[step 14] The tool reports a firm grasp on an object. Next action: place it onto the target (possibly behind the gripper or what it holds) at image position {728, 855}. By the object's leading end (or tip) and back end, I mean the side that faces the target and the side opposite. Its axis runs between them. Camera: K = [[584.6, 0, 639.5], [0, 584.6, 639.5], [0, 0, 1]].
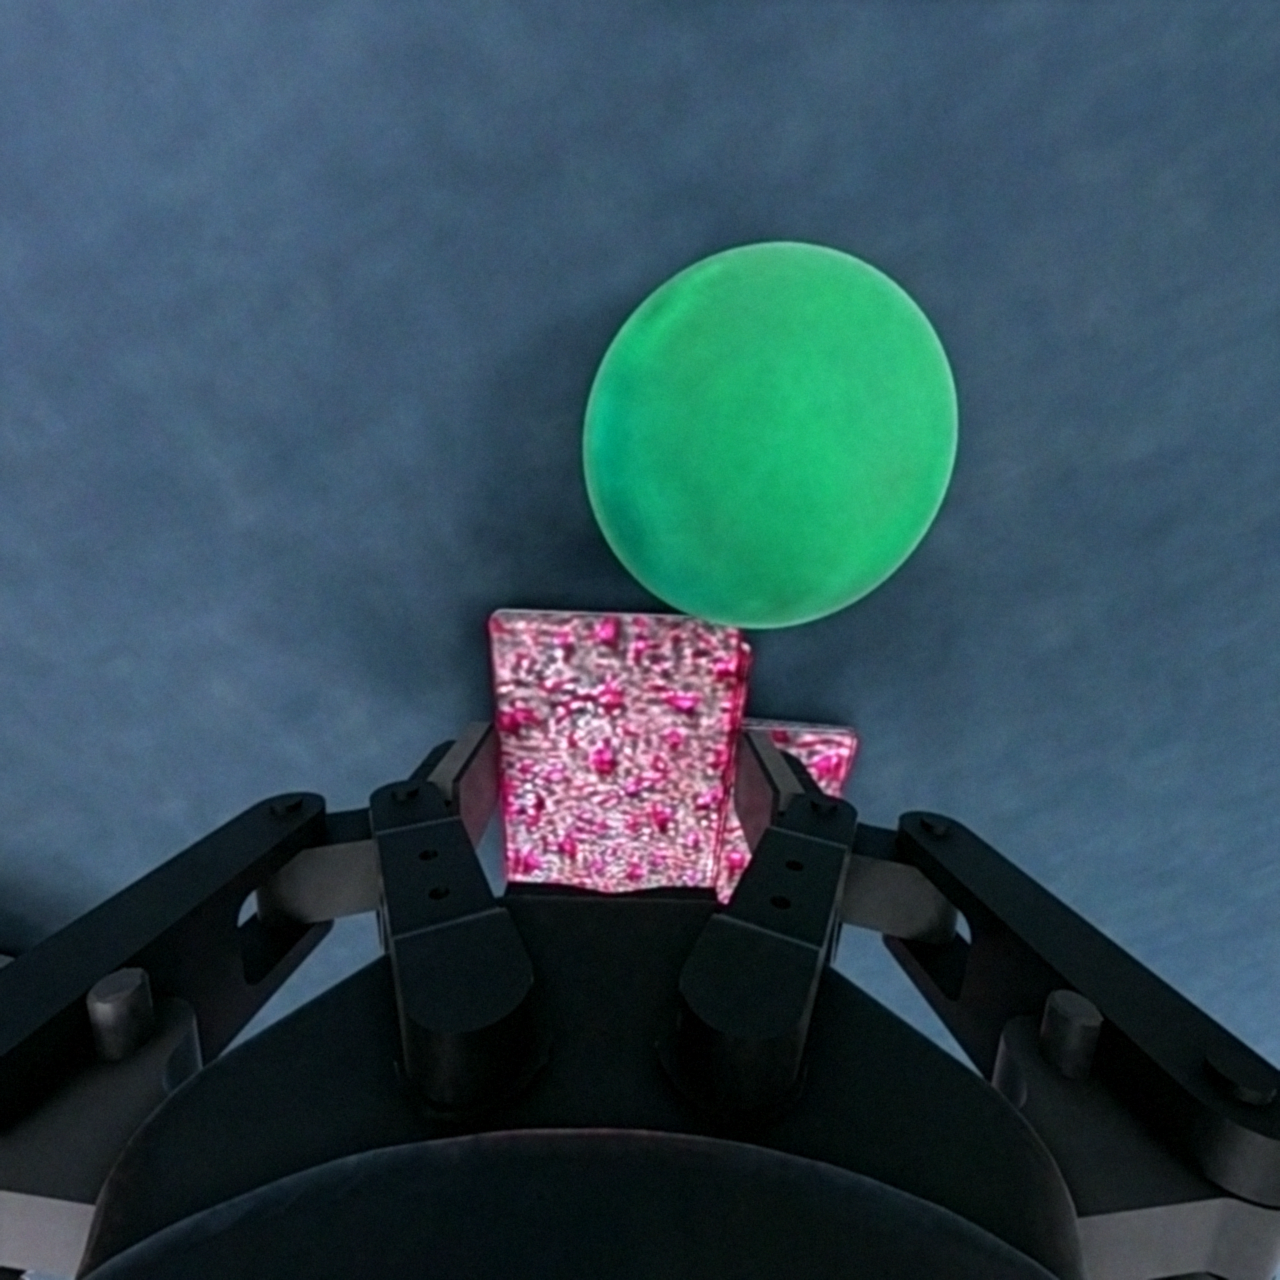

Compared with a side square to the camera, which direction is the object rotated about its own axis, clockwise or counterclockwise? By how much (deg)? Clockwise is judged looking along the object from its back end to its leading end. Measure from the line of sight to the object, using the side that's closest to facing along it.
Clockwise, 1 deg

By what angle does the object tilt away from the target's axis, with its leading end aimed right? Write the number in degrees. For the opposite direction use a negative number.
+1

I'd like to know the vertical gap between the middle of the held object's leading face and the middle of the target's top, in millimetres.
1.7 mm

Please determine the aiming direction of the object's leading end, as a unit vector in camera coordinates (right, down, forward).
[-0.01, -0.41, 0.91]

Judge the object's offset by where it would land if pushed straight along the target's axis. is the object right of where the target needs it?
no

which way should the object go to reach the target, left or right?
right

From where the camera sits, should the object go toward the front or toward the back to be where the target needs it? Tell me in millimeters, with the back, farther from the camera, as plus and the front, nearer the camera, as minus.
+32.8 mm

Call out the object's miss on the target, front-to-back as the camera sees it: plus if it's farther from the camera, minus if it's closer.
-32.8 mm

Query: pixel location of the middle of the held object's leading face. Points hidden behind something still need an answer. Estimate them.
[622, 781]

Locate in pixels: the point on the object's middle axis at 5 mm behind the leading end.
[622, 793]

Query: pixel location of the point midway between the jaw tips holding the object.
[618, 764]

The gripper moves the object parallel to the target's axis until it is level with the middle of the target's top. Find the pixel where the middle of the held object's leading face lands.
[622, 777]
